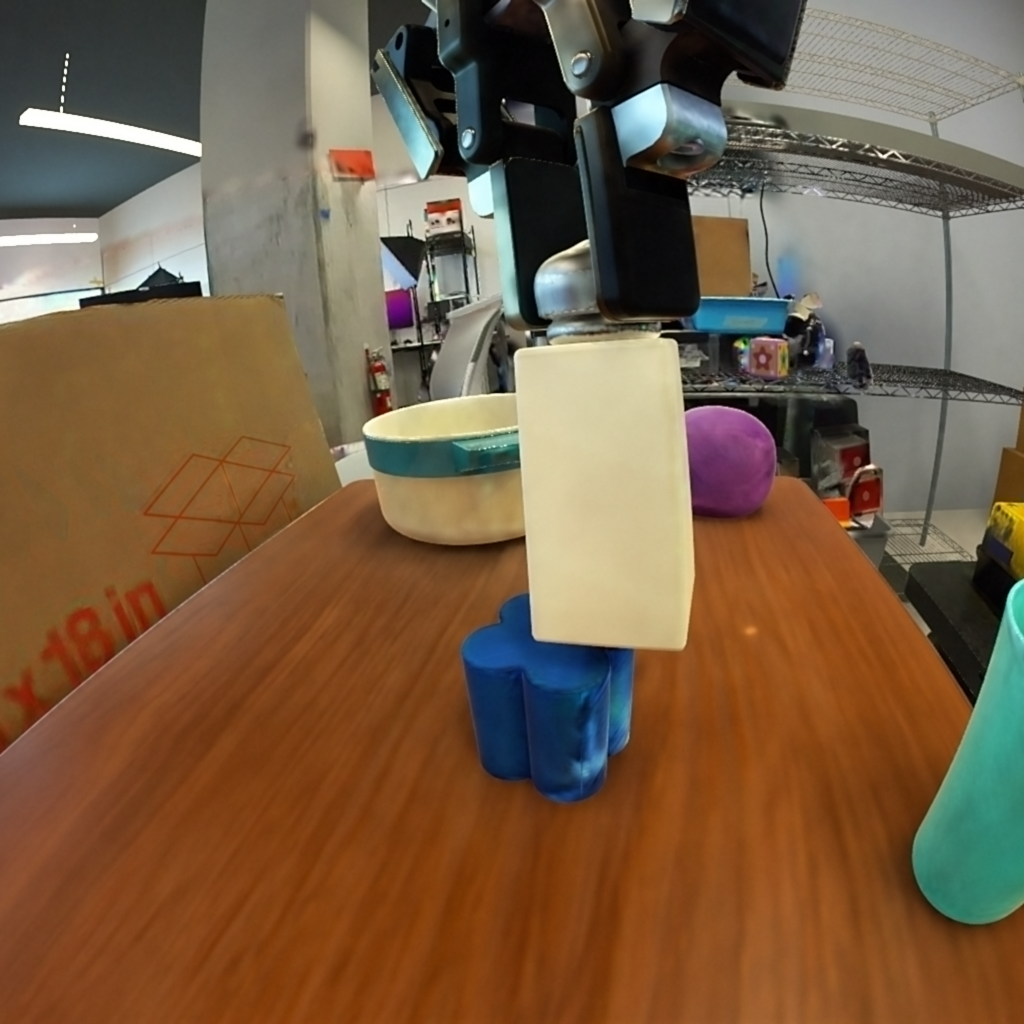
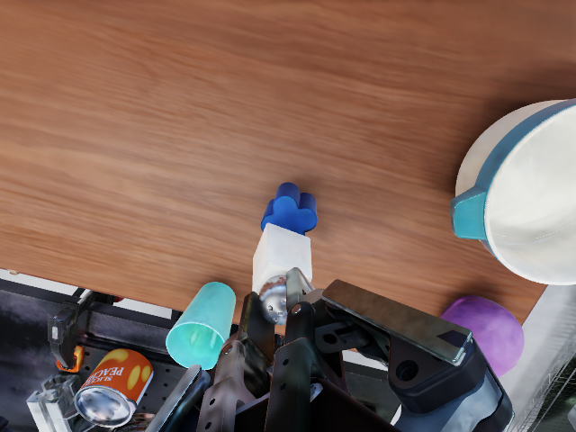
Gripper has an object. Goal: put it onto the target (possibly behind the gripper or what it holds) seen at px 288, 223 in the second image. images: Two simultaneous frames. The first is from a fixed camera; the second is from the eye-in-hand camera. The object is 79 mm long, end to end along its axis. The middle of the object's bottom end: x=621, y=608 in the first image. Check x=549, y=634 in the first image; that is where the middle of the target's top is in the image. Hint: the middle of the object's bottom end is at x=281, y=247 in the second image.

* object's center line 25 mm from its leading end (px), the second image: x=281, y=263
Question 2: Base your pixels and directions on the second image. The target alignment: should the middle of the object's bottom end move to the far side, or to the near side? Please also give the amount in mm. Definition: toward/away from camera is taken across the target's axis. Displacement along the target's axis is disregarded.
17.0 mm to the near side
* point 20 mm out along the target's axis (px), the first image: x=545, y=561
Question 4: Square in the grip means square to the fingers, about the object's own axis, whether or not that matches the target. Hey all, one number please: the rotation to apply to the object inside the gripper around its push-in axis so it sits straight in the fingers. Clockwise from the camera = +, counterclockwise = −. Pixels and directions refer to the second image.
34°
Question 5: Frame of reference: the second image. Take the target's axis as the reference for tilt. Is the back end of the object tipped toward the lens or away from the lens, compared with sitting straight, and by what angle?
Toward the lens, 2°
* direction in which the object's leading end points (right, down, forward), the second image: [-0.01, -0.33, 0.94]
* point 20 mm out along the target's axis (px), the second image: x=287, y=234
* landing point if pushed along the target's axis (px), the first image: x=620, y=639
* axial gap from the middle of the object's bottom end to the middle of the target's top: 8.8 mm
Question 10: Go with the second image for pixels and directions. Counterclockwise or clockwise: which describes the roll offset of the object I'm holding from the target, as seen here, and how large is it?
Counterclockwise, 11°.
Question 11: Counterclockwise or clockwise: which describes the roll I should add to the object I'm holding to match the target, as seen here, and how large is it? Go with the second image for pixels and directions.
Clockwise, 11°.
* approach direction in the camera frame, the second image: [0.06, -0.35, 0.93]
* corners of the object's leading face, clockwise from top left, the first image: x=573, y=573, x=694, y=577, x=685, y=654, x=530, y=642
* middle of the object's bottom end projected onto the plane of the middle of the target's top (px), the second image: x=282, y=242
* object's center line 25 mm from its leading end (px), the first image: x=617, y=503
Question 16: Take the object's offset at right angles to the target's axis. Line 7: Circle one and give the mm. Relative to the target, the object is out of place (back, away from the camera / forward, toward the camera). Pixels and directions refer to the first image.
Forward, toward the camera, 3.0 mm
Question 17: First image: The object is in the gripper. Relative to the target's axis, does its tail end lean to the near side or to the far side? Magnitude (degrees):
4 degrees to the far side
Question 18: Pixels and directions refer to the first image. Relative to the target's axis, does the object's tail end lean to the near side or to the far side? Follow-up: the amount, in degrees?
4 degrees to the far side
